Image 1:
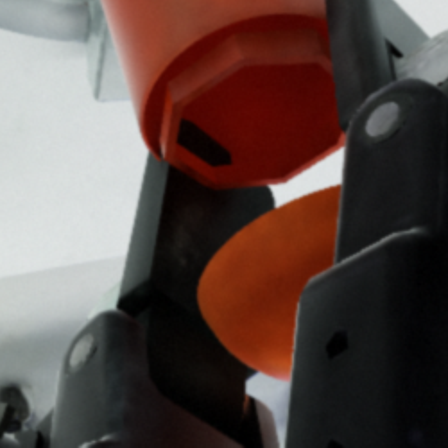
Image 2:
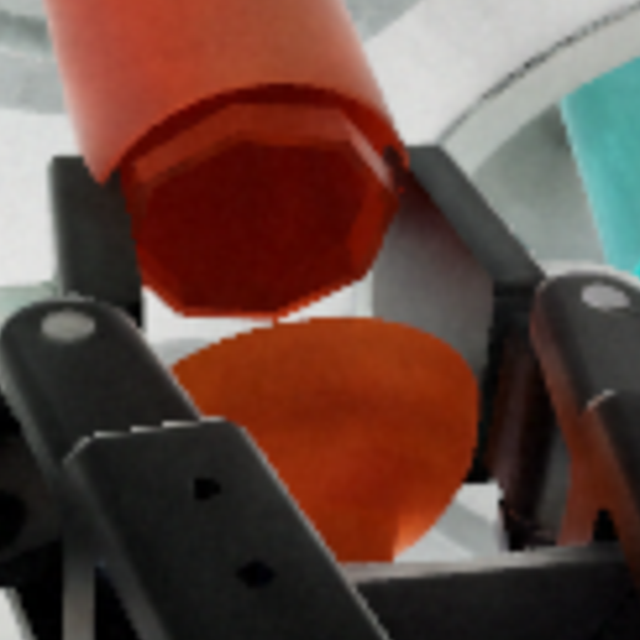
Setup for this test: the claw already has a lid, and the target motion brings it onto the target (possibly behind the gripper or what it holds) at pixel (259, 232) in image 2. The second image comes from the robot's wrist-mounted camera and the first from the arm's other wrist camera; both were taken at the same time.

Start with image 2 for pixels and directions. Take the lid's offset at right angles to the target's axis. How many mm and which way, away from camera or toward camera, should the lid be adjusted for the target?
3.9 mm toward the camera.

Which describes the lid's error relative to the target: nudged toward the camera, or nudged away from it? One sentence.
It's nudged away from the camera.

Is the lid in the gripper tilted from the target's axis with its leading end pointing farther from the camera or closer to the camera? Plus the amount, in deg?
1° closer

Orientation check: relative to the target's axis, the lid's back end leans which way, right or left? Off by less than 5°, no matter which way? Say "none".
none

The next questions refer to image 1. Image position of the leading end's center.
(330, 260)

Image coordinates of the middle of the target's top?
(264, 126)

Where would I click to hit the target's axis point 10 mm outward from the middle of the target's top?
(282, 181)

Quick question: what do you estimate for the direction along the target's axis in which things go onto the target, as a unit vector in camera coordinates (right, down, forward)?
[-0.27, -0.73, 0.63]

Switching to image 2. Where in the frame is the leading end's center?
(297, 428)

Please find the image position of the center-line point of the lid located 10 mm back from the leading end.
(311, 516)

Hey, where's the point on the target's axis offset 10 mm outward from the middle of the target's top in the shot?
(274, 305)

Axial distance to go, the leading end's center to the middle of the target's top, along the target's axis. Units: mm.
22.3 mm

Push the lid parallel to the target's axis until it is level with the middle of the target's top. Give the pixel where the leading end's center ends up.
(263, 257)

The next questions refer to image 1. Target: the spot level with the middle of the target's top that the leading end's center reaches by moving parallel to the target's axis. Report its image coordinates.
(286, 131)

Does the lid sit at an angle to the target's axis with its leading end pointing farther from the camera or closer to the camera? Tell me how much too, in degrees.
1° closer

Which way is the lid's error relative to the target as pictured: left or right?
Right

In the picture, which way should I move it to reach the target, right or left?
left
